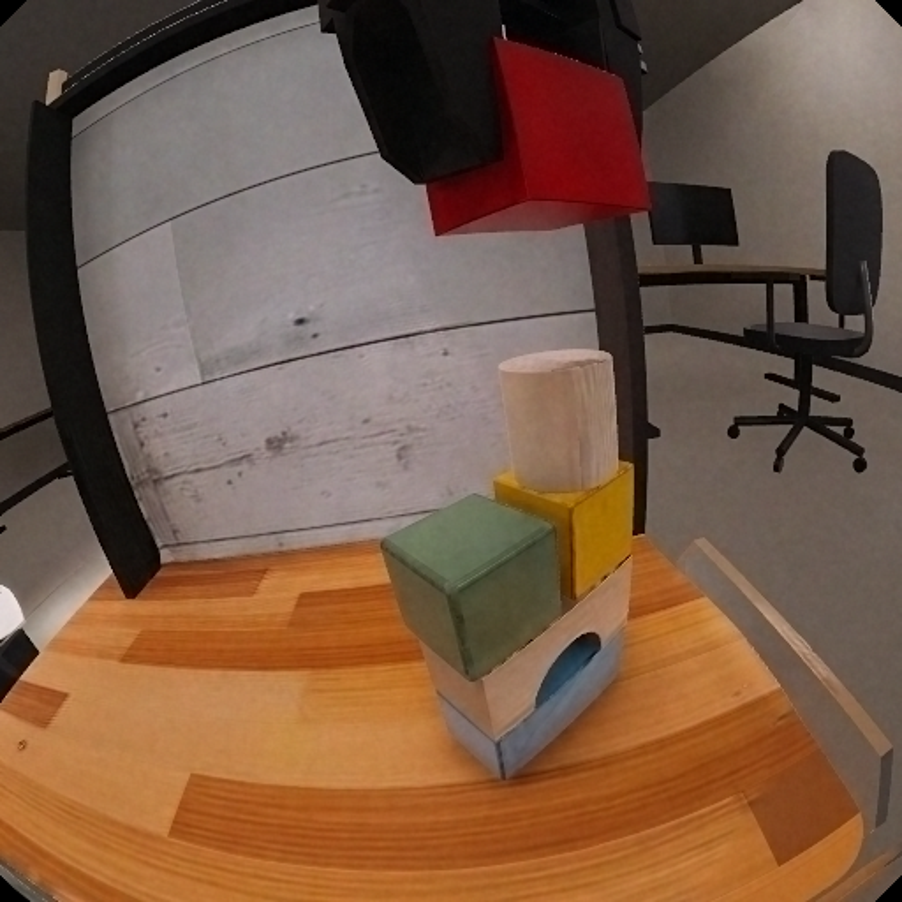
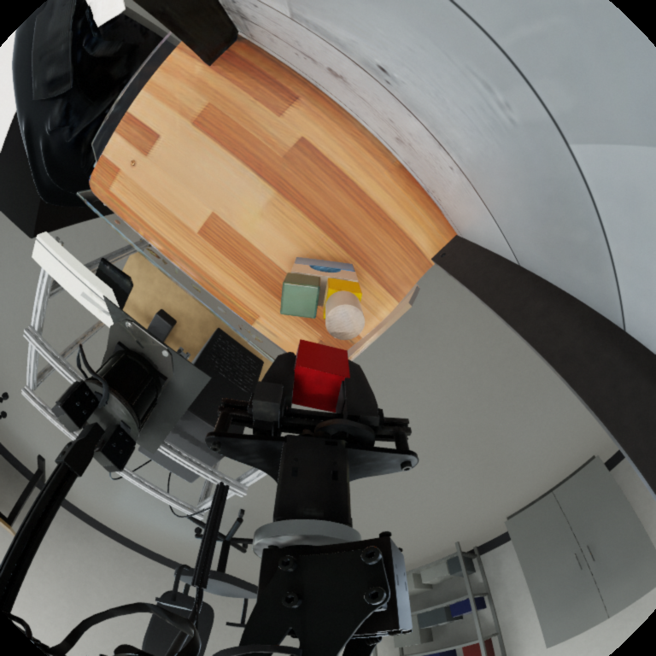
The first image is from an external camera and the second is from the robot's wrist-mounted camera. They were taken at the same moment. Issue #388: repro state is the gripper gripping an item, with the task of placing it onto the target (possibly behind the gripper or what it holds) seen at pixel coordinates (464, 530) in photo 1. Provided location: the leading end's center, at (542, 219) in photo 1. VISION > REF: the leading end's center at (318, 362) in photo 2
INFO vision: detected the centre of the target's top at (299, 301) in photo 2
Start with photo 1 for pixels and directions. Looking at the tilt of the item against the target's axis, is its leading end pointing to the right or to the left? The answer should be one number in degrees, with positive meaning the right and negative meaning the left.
0

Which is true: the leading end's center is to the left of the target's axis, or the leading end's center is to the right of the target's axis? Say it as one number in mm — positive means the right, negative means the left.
24.3

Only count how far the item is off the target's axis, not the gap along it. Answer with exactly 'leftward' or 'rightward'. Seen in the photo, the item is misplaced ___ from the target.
rightward

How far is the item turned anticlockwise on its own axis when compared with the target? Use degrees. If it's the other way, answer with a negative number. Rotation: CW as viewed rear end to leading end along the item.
-7

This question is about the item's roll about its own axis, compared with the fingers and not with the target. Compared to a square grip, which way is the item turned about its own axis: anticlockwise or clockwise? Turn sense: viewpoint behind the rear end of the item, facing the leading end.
Clockwise
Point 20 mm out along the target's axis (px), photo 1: (450, 446)
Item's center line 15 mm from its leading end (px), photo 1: (528, 146)
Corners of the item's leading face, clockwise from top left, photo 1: (434, 236), (529, 199), (652, 210), (550, 231)
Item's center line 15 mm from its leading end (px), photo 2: (317, 376)
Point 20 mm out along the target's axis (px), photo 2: (297, 311)
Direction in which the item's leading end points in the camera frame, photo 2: [0.00, -0.46, 0.89]
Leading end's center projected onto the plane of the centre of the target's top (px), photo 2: (319, 321)
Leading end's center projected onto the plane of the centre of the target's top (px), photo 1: (573, 516)
